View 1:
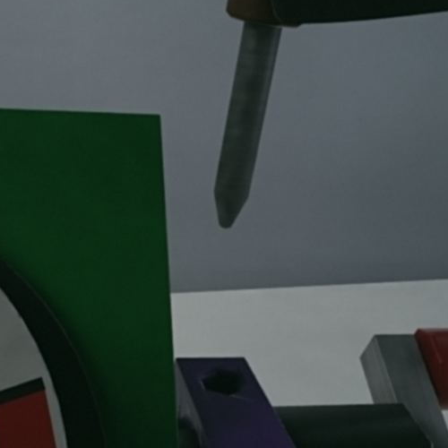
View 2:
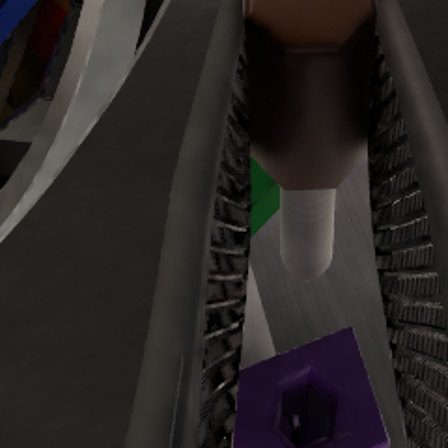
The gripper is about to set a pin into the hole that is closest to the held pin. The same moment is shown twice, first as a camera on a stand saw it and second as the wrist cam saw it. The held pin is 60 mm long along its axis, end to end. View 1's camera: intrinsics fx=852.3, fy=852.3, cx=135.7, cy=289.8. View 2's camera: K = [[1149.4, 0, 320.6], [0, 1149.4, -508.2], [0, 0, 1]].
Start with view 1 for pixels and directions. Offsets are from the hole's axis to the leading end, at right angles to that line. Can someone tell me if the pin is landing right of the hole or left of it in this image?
It's landing left of it.

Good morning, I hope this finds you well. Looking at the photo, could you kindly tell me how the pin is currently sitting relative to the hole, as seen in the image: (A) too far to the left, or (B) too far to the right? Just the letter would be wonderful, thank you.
A

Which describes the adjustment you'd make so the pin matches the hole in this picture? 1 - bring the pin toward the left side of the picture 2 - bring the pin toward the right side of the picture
2

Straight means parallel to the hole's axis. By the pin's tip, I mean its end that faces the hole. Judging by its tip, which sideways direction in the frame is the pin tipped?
Left

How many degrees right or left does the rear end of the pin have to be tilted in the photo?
4° left.

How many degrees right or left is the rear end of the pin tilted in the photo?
4° right.
